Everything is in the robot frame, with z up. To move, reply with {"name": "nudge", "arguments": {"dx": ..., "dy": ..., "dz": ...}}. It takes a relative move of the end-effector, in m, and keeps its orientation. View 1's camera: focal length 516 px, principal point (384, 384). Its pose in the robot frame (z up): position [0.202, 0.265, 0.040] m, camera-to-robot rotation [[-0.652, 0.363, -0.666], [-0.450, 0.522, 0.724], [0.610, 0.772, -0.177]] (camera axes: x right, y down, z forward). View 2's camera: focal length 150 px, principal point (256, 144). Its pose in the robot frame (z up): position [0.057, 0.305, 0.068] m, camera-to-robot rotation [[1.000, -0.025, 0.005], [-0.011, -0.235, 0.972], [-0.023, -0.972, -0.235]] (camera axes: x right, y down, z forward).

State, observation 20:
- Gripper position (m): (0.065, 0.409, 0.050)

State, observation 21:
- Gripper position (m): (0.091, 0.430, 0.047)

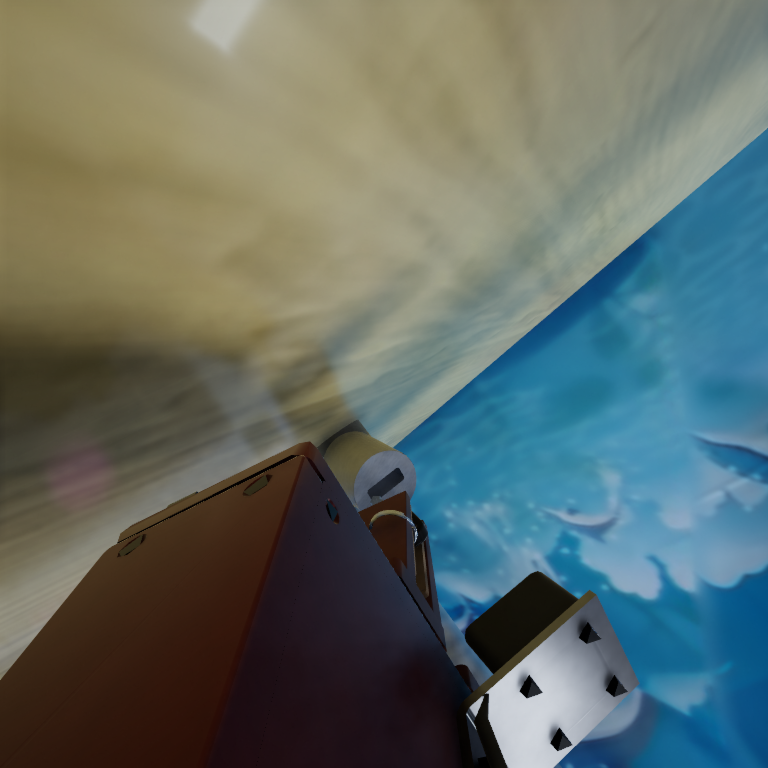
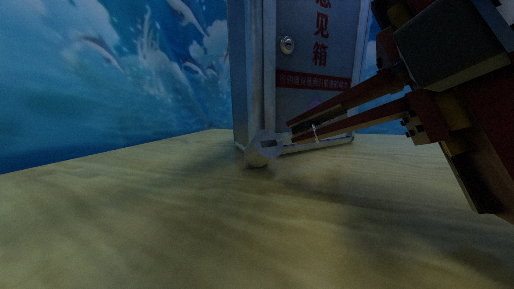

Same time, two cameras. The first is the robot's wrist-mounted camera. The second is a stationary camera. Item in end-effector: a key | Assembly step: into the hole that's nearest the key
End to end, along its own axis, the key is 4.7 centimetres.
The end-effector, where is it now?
(0.091, 0.430, 0.047)

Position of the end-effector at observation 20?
(0.065, 0.409, 0.050)

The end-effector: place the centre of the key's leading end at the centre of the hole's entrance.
{"name": "nudge", "arguments": {"dx": -0.008, "dy": -0.001, "dz": -0.001}}
